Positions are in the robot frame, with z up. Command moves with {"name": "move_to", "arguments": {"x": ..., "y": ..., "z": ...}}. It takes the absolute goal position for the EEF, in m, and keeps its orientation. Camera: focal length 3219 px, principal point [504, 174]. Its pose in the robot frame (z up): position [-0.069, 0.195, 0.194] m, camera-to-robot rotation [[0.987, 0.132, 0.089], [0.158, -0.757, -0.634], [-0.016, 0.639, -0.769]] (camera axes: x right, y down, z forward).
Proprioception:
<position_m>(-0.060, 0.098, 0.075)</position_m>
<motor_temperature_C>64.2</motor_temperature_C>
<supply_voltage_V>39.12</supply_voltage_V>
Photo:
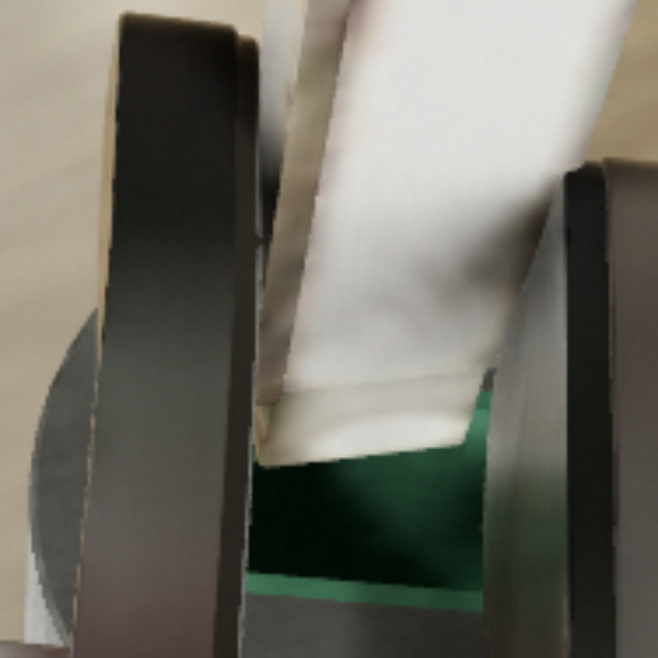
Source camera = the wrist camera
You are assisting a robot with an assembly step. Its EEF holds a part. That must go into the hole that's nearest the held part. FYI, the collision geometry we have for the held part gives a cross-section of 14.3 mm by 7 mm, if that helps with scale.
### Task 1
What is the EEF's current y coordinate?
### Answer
0.098 m

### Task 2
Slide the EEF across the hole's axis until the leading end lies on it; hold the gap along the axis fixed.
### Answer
{"name": "move_to", "arguments": {"x": -0.057, "y": 0.098, "z": 0.076}}

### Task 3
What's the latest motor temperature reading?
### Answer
64.2 C

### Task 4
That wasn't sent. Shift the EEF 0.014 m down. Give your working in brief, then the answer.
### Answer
Now at (-0.060, 0.098, 0.075)
Move by (0.000, 0.000, -0.014)
x: -0.060 + 0.000 = -0.060
y: 0.098 + 0.000 = 0.098
z: 0.075 - 0.014 = 0.061
=> {"name": "move_to", "arguments": {"x": -0.060, "y": 0.098, "z": 0.061}}
